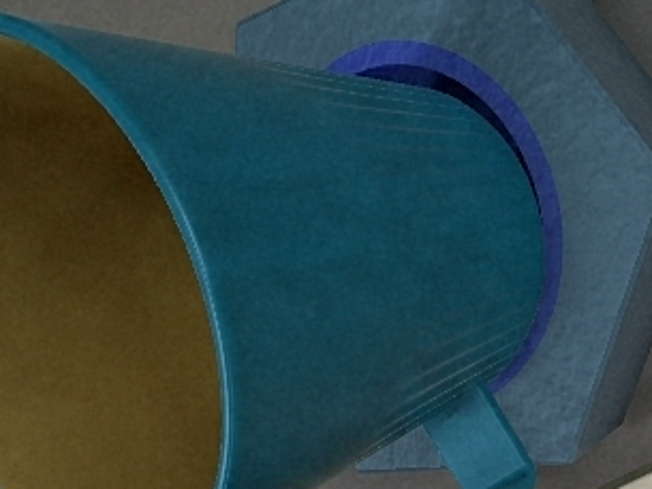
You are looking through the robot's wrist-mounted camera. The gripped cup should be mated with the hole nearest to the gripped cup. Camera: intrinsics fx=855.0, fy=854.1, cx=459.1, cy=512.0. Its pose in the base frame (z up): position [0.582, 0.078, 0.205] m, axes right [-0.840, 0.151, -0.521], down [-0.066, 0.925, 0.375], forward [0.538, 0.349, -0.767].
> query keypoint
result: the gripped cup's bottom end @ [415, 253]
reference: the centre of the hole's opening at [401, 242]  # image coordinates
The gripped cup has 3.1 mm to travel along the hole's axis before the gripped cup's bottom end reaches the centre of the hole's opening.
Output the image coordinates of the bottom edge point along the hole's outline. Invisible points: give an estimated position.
[438, 395]

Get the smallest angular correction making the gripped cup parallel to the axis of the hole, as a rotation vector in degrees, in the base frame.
[-1, 0, 0]

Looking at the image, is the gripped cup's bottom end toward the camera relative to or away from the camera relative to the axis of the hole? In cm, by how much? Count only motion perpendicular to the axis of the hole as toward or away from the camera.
Toward, 0.53 cm

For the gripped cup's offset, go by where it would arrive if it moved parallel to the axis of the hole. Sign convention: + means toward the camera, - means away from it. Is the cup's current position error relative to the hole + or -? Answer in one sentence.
The error is +.

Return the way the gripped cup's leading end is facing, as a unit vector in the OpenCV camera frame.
[0.53, -0.35, 0.77]

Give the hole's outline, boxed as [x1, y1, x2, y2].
[282, 64, 543, 394]

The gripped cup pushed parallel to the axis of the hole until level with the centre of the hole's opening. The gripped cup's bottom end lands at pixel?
[422, 251]

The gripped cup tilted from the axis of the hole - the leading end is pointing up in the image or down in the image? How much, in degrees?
Down, 1°

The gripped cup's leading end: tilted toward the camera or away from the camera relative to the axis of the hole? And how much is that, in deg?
0°

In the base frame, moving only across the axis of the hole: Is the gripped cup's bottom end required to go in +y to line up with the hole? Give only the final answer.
No

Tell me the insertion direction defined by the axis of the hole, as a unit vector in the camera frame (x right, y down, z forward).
[0.52, -0.37, 0.77]

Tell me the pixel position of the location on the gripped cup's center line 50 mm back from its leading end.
[261, 285]

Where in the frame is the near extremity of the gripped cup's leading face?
[544, 223]
